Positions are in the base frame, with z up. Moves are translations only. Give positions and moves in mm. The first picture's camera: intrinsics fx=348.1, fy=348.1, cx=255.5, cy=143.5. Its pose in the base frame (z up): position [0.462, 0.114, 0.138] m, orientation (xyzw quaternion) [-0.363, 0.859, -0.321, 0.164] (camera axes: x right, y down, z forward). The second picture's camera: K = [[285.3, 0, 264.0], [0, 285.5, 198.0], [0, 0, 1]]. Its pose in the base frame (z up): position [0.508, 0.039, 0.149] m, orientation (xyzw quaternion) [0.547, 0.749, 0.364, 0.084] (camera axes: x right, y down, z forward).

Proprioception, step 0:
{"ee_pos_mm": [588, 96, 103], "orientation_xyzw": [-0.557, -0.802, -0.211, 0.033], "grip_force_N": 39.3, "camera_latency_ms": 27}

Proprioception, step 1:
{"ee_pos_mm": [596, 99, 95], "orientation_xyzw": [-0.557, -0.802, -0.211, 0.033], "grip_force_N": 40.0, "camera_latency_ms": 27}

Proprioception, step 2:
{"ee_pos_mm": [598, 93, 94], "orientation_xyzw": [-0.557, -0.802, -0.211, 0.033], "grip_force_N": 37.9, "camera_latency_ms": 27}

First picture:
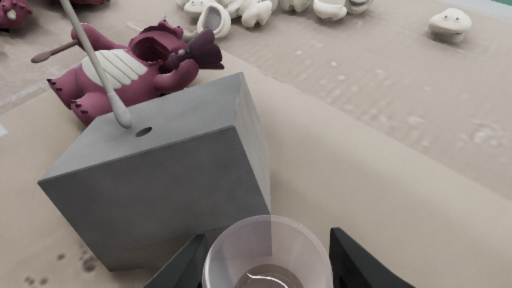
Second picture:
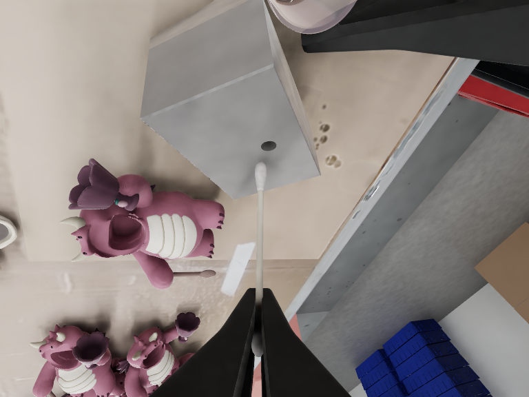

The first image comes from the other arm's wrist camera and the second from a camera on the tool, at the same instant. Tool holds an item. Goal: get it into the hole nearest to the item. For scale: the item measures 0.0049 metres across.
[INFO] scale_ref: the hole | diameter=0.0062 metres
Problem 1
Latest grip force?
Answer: 37.9 N
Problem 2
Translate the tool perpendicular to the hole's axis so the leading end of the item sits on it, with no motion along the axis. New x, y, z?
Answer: [589, 91, 98]
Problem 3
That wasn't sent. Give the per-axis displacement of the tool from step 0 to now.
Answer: [10, -3, -9]
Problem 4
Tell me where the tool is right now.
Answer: [598, 93, 94]
